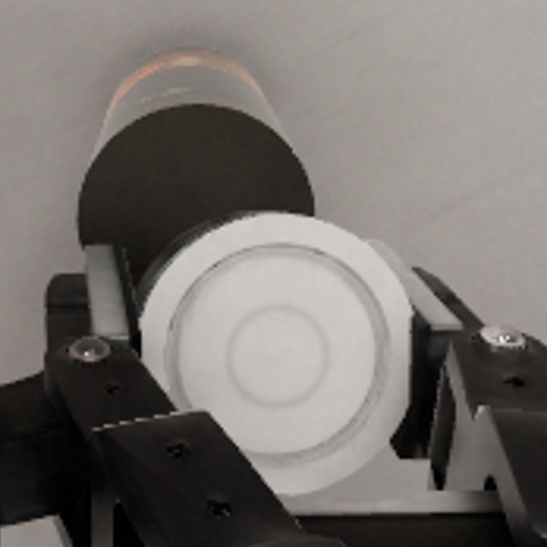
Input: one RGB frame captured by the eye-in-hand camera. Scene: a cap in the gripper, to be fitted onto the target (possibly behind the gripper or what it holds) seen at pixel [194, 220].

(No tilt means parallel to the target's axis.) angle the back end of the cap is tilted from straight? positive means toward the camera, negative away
+12.4°

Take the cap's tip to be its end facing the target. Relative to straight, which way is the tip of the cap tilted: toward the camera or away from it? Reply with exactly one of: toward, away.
away

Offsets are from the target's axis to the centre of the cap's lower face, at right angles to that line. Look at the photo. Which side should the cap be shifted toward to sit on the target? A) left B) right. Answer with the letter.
A

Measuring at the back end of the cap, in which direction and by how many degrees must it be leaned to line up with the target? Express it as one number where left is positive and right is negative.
+11.1°

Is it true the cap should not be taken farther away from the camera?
Yes

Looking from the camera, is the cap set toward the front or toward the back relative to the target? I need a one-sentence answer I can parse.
It is set toward the back.

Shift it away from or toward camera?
Toward
